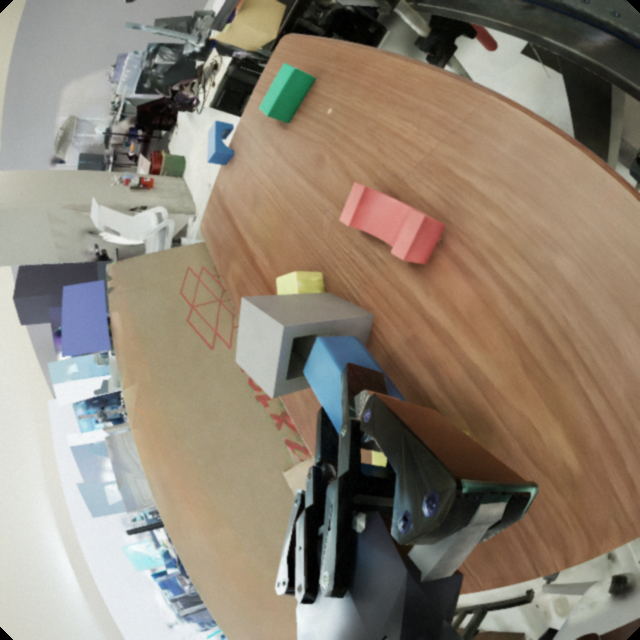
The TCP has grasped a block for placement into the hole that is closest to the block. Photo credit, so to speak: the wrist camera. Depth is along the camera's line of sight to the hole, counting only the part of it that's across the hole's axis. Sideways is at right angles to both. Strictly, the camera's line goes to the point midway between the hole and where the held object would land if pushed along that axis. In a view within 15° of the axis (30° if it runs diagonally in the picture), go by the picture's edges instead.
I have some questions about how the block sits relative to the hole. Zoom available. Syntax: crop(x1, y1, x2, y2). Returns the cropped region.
crop(260, 310, 370, 420)
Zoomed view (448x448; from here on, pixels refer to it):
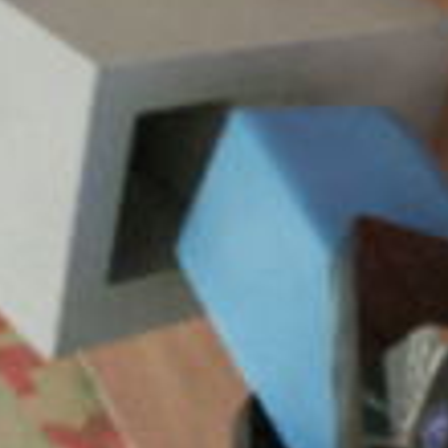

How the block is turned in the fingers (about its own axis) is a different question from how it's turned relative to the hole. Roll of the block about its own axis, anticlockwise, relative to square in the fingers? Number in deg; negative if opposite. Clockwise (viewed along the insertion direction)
2

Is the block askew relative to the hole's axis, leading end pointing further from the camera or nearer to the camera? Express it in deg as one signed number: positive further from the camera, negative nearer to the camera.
2

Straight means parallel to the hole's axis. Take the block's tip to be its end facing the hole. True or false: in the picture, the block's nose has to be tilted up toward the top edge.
False

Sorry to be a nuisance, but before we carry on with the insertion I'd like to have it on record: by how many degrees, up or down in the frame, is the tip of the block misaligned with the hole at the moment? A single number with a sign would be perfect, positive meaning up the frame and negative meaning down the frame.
+18°

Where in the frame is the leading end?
[282, 175]

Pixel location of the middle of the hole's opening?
[197, 186]

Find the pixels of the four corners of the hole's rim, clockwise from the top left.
[135, 113], [286, 88], [250, 248], [105, 287]

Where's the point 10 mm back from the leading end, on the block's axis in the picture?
[312, 221]

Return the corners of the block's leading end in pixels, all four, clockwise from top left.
[230, 104], [393, 100], [326, 235], [170, 249]

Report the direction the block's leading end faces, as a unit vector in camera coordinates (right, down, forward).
[-0.42, -0.60, 0.68]

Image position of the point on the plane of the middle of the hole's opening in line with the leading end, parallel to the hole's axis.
[233, 142]
